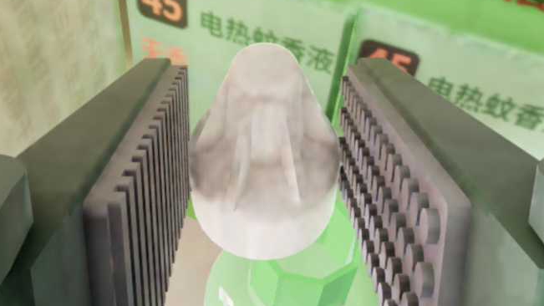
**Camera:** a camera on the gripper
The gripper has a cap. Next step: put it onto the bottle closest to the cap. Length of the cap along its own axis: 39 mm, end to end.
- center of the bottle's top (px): (310, 237)
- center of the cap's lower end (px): (263, 194)
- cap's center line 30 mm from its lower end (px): (264, 104)
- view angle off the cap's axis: 26 deg

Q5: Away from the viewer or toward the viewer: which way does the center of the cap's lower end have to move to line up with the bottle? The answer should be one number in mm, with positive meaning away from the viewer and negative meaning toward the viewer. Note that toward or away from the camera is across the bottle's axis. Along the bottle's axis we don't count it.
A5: -4.3

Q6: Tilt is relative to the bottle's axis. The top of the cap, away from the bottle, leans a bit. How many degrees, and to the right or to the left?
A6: 2° to the left

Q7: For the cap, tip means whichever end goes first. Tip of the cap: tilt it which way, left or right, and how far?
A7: 2° to the left

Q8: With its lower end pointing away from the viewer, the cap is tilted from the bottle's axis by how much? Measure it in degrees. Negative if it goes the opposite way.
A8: 9

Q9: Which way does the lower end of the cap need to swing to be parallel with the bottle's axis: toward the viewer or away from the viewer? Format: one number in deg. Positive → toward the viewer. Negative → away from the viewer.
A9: 9
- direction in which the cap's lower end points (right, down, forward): [0.01, 0.40, 0.92]
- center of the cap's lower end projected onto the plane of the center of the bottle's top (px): (261, 209)

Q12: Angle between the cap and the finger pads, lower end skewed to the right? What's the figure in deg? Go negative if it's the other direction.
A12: 1
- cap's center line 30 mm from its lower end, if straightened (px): (277, 81)
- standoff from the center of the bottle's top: 5.3 mm
